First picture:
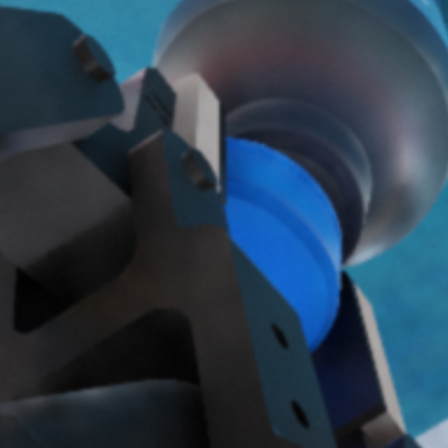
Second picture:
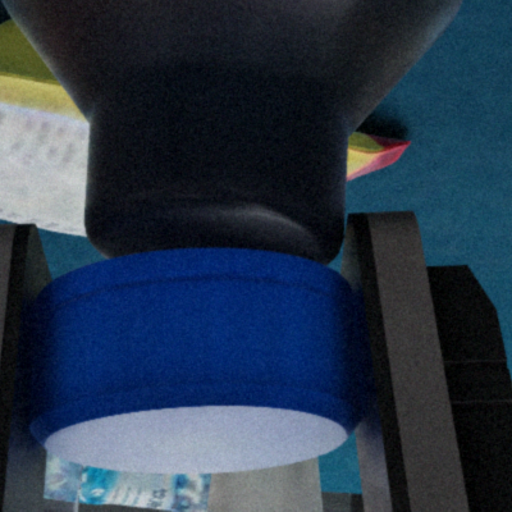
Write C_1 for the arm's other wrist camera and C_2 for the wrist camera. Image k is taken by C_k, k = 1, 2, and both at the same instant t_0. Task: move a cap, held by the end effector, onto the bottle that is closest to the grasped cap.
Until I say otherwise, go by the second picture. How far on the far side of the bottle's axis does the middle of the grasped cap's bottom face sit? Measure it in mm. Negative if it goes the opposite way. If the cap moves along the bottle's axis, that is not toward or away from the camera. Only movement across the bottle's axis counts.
6.1

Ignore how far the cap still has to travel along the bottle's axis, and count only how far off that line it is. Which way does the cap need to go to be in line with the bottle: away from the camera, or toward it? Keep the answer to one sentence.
It needs to go toward the camera.
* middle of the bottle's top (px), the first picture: (274, 217)
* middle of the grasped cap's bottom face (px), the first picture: (231, 236)
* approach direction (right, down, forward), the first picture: [0.11, -0.33, 0.94]
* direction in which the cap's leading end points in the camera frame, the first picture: [0.05, -0.40, 0.91]
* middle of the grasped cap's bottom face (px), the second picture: (193, 302)
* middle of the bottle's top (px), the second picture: (212, 250)
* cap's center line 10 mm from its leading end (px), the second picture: (197, 395)
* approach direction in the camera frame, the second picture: [0.07, -0.84, 0.53]
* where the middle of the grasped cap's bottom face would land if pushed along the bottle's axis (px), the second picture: (195, 269)
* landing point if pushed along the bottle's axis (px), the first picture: (235, 225)

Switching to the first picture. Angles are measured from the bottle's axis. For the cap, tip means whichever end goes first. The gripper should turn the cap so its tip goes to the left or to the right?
So the tip goes to the right.
